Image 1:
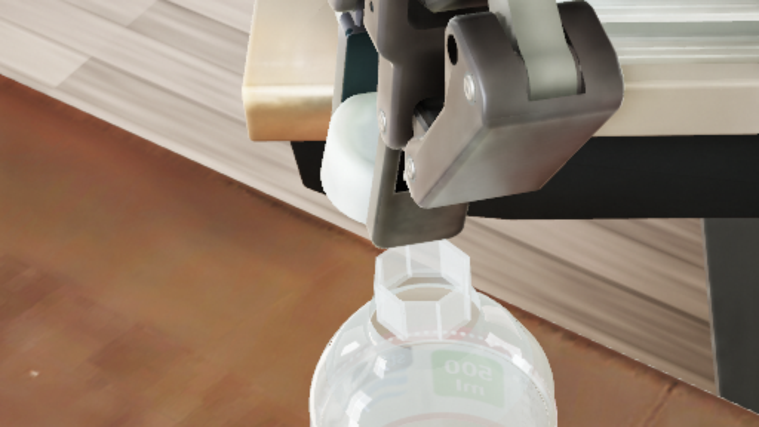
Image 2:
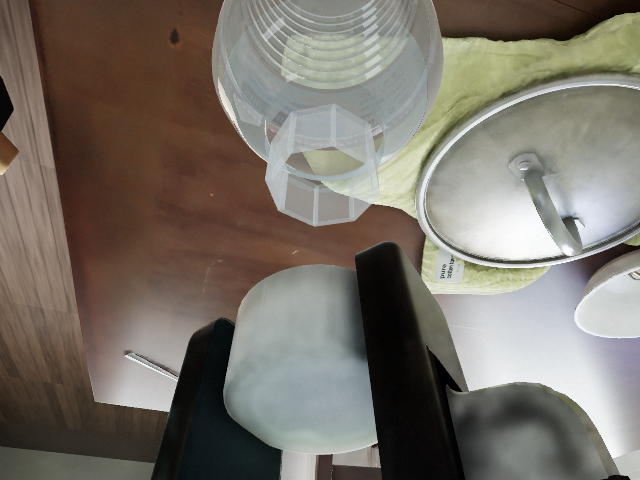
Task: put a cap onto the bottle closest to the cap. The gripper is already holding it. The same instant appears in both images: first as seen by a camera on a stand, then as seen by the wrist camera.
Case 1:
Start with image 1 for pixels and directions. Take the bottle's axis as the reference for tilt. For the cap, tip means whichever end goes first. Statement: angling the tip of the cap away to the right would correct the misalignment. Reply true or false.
true

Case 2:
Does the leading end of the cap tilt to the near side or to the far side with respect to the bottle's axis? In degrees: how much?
5° to the far side

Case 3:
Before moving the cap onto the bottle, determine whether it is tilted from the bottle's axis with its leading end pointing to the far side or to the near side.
far side

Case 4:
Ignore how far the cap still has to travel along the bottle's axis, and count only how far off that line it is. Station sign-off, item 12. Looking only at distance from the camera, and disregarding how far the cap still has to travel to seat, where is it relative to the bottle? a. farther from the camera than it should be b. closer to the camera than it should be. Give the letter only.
a

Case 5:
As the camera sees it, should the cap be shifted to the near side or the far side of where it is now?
the near side

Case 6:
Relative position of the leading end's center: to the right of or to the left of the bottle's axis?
left

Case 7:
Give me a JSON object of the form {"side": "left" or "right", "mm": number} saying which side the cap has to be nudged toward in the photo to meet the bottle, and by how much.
{"side": "right", "mm": 7}
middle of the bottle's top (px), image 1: (422, 271)
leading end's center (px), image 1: (384, 180)
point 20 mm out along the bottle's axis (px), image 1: (417, 212)
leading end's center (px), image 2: (319, 326)
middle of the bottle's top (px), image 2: (323, 187)
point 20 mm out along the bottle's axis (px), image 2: (321, 261)
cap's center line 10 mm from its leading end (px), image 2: (319, 372)
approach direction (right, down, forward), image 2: [0.03, -0.75, 0.66]
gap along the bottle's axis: 29 mm
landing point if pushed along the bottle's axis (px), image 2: (322, 212)
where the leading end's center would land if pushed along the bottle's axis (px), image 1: (392, 266)
